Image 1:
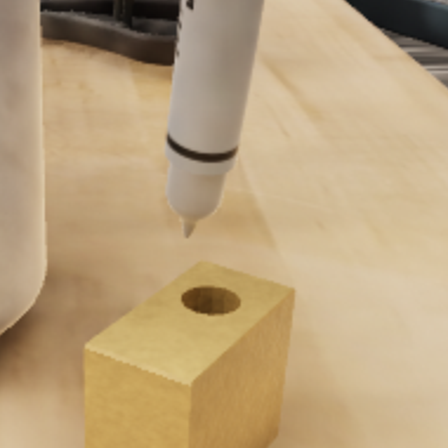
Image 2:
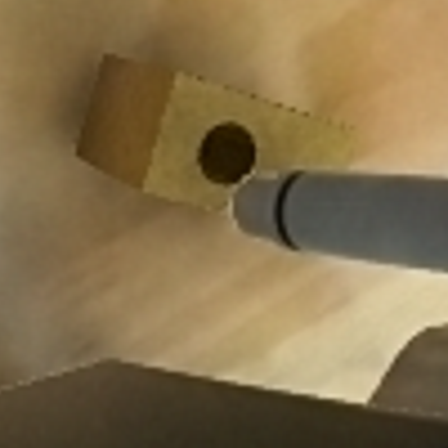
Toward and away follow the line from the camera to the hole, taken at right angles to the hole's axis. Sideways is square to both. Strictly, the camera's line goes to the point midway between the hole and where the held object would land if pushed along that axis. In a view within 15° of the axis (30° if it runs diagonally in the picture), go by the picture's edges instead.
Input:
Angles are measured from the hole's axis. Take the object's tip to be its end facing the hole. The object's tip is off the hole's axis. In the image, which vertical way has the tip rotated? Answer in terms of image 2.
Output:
Down
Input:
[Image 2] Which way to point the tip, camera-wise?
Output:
Away from the camera.
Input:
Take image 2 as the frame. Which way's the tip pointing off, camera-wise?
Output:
Toward the camera.
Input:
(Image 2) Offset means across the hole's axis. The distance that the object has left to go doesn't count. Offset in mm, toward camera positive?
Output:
2 mm
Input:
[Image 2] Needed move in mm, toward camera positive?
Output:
-2 mm
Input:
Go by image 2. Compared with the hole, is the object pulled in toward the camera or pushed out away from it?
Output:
Pulled in
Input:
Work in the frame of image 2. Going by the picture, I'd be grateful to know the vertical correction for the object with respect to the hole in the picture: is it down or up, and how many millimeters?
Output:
Up, 7 mm
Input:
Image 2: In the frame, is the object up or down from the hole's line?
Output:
It's down from the line in the frame.
